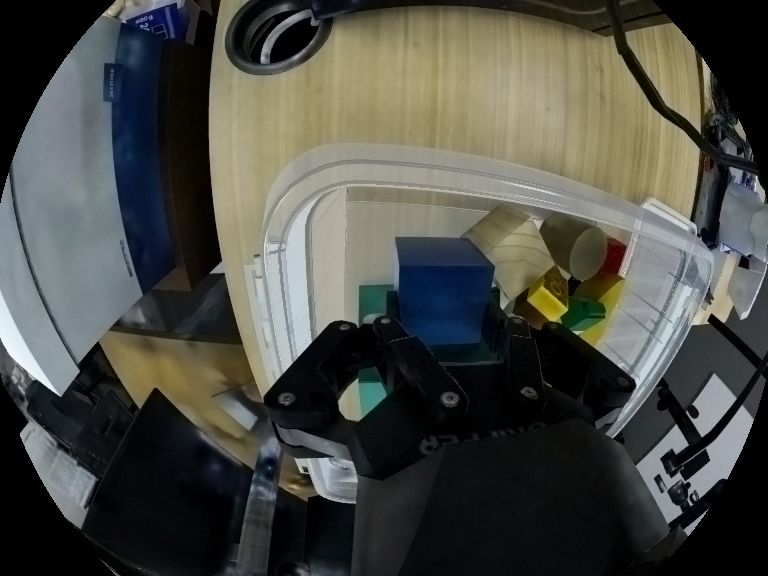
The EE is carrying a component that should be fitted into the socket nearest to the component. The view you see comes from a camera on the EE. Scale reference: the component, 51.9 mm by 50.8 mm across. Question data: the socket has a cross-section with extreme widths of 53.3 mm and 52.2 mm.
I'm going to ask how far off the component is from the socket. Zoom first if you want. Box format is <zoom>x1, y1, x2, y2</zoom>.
<zoom>310, 230, 500, 420</zoom>
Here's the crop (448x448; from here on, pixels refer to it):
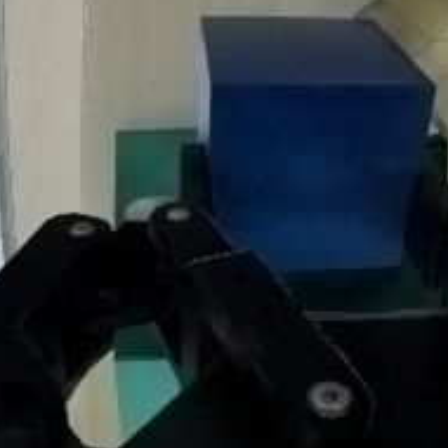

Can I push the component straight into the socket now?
No. Turn the component 4° anticlockwise, as seen from its rear end. Then guide it straight in.

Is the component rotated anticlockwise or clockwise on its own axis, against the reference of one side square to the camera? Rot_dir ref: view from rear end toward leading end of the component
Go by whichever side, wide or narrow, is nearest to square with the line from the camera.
Anticlockwise

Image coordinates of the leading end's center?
(289, 215)

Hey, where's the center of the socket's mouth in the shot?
(287, 232)

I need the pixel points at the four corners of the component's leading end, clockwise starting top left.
(197, 171), (353, 170), (399, 266), (204, 273)

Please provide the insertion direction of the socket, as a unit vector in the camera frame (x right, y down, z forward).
[0.00, 0.89, 0.46]

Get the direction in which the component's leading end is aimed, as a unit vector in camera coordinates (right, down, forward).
[0.00, 0.89, 0.46]

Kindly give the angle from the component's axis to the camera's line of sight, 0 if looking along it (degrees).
56

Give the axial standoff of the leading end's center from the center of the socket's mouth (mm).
6

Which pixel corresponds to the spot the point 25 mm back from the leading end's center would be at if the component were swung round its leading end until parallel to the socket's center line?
(297, 139)

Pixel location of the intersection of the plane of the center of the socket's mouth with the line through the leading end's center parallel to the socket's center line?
(287, 233)

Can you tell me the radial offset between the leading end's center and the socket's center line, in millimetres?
0
